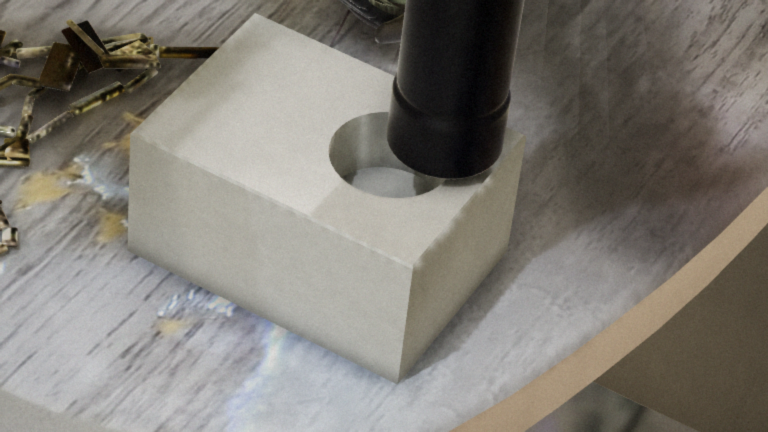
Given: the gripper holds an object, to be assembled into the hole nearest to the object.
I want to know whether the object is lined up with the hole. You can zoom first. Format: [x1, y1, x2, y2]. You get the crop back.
[340, 0, 670, 330]
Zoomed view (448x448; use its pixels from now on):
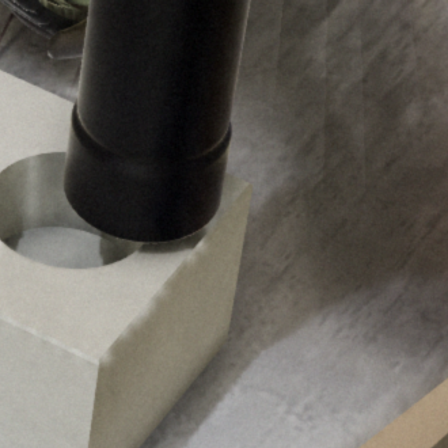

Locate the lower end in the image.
(141, 190)

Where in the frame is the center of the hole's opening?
(69, 209)

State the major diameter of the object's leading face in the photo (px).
159 px

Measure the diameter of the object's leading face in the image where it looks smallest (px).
106 px

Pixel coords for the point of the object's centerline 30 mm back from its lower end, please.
(161, 58)

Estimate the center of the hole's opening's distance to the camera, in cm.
61.4 cm

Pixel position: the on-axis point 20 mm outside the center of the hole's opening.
(79, 123)

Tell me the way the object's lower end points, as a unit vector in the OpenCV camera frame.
[-0.09, 0.72, 0.69]

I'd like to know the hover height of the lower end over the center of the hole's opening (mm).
2.9 mm

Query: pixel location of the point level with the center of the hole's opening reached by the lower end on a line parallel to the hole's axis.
(140, 202)

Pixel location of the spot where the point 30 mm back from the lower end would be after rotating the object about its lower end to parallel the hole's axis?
(159, 59)

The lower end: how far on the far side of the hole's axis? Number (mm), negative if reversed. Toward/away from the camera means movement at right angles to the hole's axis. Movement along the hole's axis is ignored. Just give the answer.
+4.0

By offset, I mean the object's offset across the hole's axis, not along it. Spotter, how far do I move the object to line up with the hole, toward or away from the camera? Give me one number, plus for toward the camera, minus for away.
+4.0 mm

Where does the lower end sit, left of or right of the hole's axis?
right

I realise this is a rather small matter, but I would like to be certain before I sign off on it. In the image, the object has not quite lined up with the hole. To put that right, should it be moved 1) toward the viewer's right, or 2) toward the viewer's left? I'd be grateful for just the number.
2

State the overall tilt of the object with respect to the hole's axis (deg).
1 degree
